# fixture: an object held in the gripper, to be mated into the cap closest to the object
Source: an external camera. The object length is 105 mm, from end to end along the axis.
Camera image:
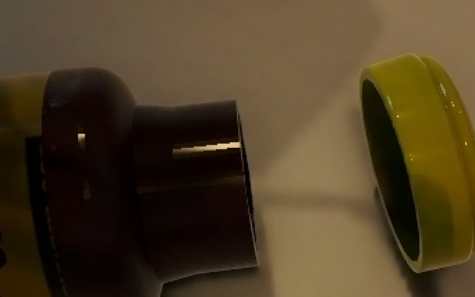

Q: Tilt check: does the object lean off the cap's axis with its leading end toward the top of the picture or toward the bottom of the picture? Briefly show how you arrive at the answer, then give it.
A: Leading end at (247, 182)
30 mm back along its center line: (83, 202)
If it were straight, that would be at (86, 225)
The difference has a component of 23.4 px toward the top of the picture
At about 5.52 px/mm, that's 23.4 / 5.52 = 4.2 mm
Its tail end leans asin(4.2 / 30) = 8° that way, so its leading end points toward the bottom of the picture
Final answer: down
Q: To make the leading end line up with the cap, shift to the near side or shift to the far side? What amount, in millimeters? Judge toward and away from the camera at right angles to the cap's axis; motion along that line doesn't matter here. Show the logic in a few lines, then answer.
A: Leading end at (247, 182), cap at (389, 171)
Gap along the axis ≈ 25.6 mm
Pushed straight in, it lands at (378, 147)
Its miss has a component of 4.2 px to the far side
Scale that way ≈ 0.85 px/mm
Offset = 4.2 / 0.85 = 4.9 mm
Final answer: 4.9 mm to the near side
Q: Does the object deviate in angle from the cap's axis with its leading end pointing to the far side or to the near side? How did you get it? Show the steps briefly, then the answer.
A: If it were straight, the object would be seen about 88° from end-on
It's seen about 92° from end-on
Its tail end leans 92 - 88 = 4° to the far side, so its leading end points to the near side
Final answer: near side
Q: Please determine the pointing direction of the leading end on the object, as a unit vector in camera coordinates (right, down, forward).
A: [0.98, -0.13, 0.13]
